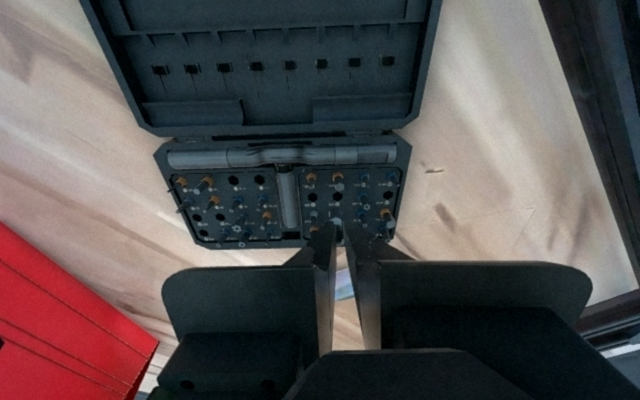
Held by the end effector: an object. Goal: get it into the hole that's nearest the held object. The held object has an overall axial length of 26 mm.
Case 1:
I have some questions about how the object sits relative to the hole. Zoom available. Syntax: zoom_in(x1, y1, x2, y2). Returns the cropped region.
zoom_in(280, 160, 390, 270)
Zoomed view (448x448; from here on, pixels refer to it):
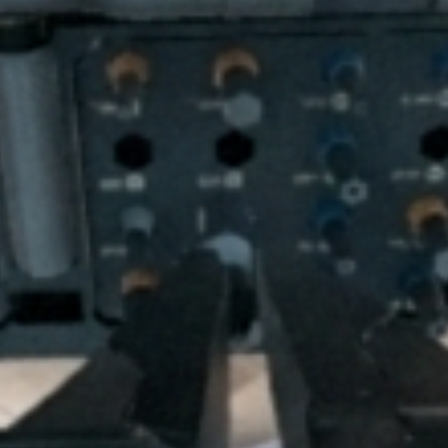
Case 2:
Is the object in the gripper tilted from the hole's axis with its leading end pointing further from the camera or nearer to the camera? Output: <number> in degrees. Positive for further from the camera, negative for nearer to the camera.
-4.2
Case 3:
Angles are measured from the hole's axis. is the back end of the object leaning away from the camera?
yes
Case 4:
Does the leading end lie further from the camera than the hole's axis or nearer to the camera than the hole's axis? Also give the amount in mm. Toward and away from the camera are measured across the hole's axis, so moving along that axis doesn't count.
Nearer, 5 mm
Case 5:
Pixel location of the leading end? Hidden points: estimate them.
[222, 208]
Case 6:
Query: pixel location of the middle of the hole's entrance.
[235, 149]
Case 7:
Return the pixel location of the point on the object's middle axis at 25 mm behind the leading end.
[238, 335]
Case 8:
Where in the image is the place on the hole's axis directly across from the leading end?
[247, 231]
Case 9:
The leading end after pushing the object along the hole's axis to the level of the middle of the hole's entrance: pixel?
[213, 129]
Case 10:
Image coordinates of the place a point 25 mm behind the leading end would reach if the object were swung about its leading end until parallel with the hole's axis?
[235, 325]
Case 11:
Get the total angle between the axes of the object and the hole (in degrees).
4.2°
